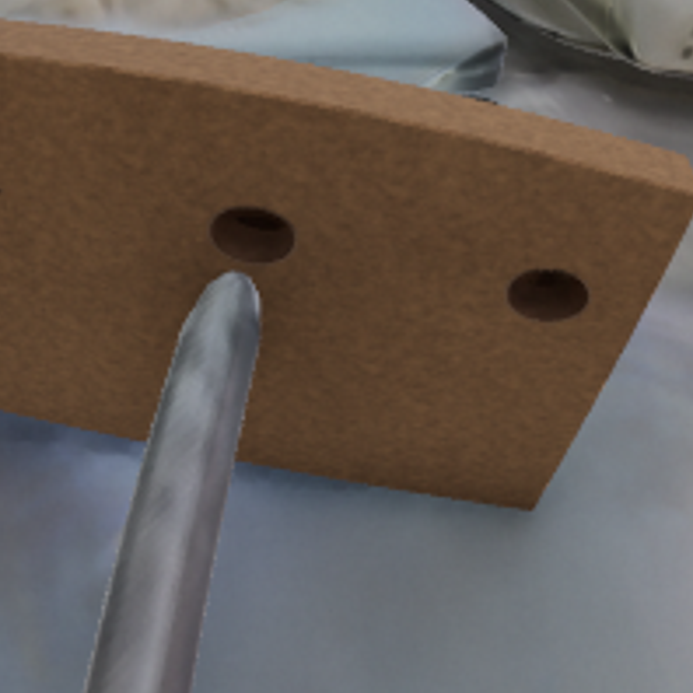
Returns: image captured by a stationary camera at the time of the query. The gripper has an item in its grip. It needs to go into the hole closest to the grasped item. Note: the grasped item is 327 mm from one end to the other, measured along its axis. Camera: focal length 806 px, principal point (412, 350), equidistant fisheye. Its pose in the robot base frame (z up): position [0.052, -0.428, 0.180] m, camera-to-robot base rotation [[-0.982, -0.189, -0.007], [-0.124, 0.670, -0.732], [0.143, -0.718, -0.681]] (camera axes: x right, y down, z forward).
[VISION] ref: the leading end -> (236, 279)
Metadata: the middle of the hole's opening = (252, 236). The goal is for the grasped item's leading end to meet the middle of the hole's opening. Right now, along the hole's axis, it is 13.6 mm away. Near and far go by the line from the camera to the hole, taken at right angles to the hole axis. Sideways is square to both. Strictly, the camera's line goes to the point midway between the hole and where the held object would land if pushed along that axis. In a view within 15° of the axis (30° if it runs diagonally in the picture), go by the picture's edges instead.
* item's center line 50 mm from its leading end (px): (178, 510)
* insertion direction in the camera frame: [0.04, -0.68, 0.73]
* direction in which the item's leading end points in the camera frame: [0.06, -0.78, 0.63]
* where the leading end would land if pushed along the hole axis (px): (250, 238)
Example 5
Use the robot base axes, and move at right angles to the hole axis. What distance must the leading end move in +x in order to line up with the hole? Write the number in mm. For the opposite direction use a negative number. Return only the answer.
0
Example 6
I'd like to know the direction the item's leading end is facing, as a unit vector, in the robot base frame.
[0.09, -0.99, 0.14]
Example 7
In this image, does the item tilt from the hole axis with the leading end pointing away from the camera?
no
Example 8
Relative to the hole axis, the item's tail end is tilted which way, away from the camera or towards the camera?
away
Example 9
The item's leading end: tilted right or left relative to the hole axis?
left
